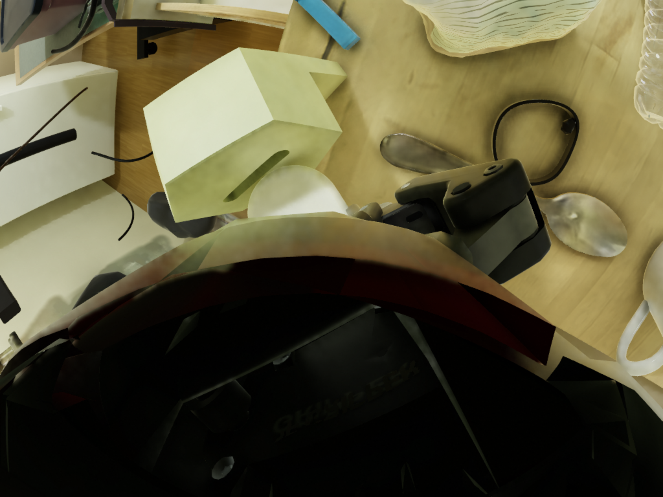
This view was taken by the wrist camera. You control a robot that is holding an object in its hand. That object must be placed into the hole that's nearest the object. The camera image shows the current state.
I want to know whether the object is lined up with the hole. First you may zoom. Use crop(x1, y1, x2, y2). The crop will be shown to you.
crop(180, 100, 350, 270)
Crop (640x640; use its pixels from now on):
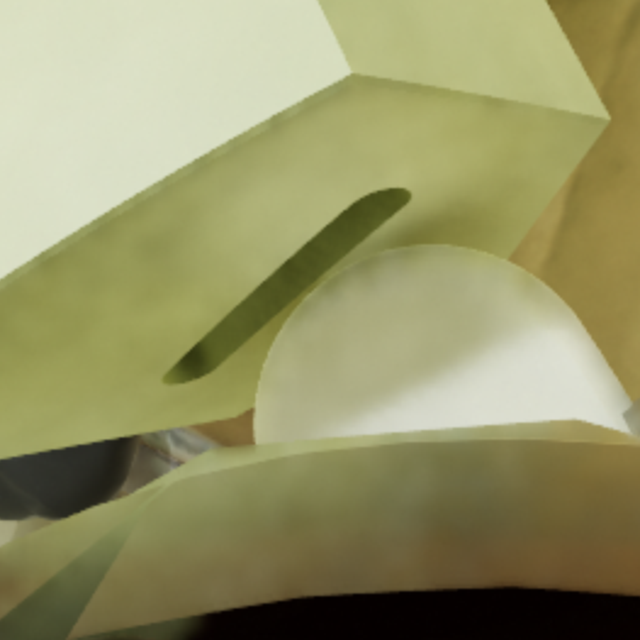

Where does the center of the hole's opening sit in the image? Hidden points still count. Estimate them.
(275, 294)

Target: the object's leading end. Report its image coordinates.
(331, 276)

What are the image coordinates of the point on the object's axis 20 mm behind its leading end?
(410, 395)

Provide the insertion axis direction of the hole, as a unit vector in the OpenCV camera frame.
[-0.43, -0.90, 0.05]

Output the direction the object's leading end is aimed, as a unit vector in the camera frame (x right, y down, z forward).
[-0.54, -0.82, -0.18]

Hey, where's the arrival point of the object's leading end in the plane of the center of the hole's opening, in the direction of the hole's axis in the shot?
(330, 273)

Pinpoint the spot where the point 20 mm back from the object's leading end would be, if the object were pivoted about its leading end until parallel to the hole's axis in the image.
(389, 403)

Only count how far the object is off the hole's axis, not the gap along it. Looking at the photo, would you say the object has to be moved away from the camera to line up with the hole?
No

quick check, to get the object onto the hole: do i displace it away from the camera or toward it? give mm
toward the camera, 1 mm

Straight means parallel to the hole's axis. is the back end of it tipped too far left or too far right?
right

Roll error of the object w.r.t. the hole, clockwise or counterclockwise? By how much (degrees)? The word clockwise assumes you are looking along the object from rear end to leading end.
clockwise, 29°

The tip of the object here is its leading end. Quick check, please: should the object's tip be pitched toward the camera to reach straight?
No

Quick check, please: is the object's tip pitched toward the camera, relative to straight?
Yes
